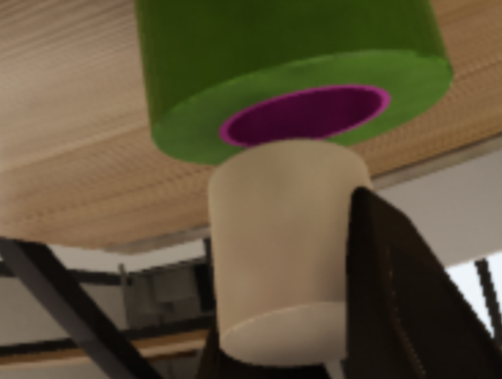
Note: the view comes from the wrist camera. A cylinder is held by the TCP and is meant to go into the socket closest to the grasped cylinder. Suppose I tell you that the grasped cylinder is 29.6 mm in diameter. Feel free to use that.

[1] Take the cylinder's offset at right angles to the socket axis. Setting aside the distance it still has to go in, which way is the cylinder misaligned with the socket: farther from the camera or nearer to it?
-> Nearer
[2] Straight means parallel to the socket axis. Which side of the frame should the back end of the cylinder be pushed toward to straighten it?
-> Right
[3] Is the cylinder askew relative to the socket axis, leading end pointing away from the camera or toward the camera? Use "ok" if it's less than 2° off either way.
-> Away
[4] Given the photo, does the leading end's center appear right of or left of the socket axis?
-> Left
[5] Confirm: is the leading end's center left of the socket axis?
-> Yes
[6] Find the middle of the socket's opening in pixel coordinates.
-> [305, 119]
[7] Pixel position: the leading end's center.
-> [288, 183]
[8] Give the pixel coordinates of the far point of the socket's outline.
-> [308, 140]
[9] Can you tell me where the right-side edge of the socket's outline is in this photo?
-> [384, 101]
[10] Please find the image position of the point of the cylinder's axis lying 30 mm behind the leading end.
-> [311, 336]
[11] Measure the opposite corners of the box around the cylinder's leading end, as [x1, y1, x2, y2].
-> [207, 137, 367, 221]
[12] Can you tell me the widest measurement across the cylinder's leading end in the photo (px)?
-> 161 px
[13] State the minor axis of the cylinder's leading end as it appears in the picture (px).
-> 83 px
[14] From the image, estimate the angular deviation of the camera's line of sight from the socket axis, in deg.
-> 73°
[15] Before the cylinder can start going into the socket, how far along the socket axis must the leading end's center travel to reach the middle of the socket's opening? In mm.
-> 13.1 mm
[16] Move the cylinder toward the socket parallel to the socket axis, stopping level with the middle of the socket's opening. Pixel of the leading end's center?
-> [274, 116]
